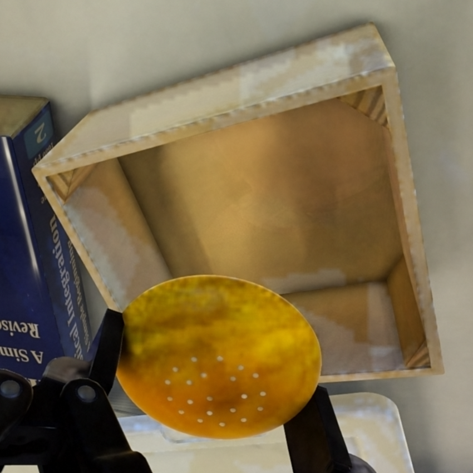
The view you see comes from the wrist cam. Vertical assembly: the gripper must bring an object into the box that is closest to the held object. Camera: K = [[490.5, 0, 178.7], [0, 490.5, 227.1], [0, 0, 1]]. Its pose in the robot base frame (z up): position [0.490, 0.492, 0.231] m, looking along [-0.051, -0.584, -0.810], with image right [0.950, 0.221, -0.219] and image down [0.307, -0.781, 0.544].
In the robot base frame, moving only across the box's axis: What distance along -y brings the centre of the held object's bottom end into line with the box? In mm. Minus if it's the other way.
-13.0
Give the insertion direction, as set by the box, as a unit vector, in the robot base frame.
[0.00, 0.00, -1.00]
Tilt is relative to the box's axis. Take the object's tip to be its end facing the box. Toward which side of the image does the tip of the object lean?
Left
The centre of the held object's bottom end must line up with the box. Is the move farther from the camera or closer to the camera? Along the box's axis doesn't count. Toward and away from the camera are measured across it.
Closer
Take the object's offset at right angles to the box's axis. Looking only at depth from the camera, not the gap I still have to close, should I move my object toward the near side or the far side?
Toward the near side.
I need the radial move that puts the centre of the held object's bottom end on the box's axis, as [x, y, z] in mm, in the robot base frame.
[3.5, 13.0, 0.0]
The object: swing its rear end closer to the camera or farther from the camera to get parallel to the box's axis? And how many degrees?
1.0 degrees farther
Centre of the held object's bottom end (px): (214, 350)
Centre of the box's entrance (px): (243, 274)
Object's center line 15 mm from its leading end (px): (211, 384)
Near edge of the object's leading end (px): (228, 273)
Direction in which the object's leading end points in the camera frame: [0.14, -0.54, 0.83]
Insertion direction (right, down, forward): [0.22, -0.54, 0.81]
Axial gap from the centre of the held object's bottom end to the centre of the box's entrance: 31.1 mm
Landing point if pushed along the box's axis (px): (226, 294)
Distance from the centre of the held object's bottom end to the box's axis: 13.4 mm
